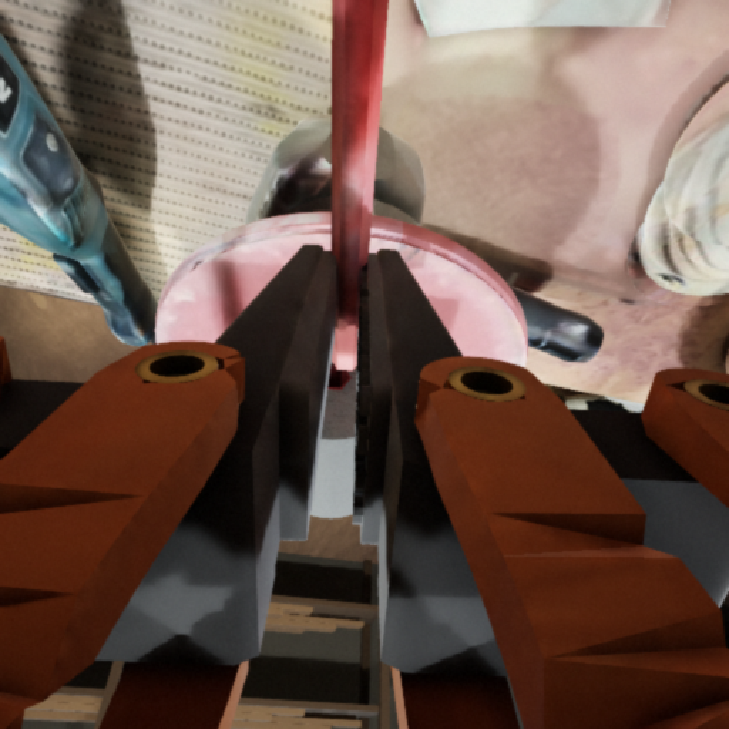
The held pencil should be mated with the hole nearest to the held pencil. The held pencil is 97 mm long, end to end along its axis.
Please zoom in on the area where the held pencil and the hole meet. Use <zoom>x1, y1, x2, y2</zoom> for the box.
<zoom>250, 240, 470, 460</zoom>
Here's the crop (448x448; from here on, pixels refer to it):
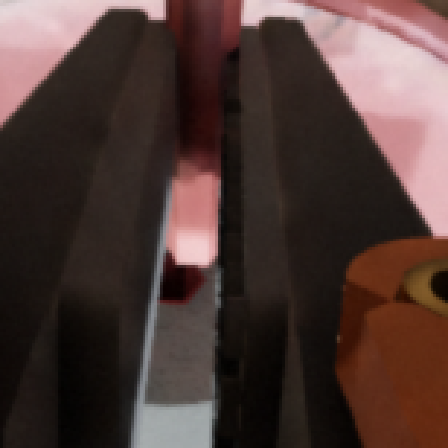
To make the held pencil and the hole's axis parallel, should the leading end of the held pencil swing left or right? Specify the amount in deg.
left, 0.3°
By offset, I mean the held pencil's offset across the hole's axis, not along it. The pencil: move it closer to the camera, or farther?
Farther
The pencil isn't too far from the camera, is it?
No, it isn't.
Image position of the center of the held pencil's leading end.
(194, 243)
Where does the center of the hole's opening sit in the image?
(169, 277)
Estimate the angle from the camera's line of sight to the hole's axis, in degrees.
36.8°
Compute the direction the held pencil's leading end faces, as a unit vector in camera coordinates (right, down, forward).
[-0.05, 0.61, 0.79]
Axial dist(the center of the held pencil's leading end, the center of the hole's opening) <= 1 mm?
no
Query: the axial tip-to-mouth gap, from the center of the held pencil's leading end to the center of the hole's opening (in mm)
12.3 mm
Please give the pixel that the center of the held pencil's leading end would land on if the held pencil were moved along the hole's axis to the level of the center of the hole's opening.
(191, 301)
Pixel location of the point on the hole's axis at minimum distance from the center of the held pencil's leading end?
(170, 219)
